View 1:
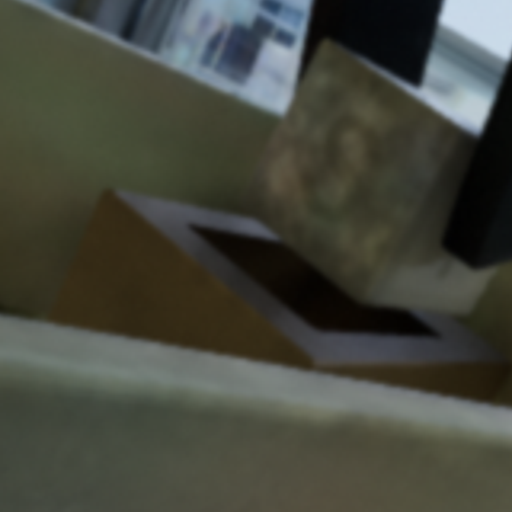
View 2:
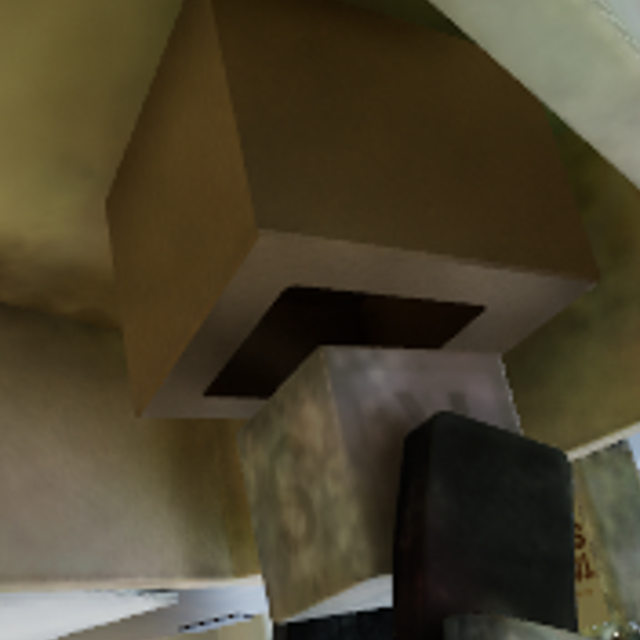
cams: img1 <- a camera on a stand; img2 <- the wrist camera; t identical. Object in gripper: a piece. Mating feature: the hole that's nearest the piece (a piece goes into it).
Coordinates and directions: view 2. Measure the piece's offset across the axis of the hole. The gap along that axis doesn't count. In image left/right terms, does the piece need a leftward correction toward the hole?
Yes

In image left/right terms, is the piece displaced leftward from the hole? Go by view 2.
No

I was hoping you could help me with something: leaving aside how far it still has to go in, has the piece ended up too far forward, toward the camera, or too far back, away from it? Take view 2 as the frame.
back

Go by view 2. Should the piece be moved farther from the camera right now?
No

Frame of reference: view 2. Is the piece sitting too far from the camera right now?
Yes
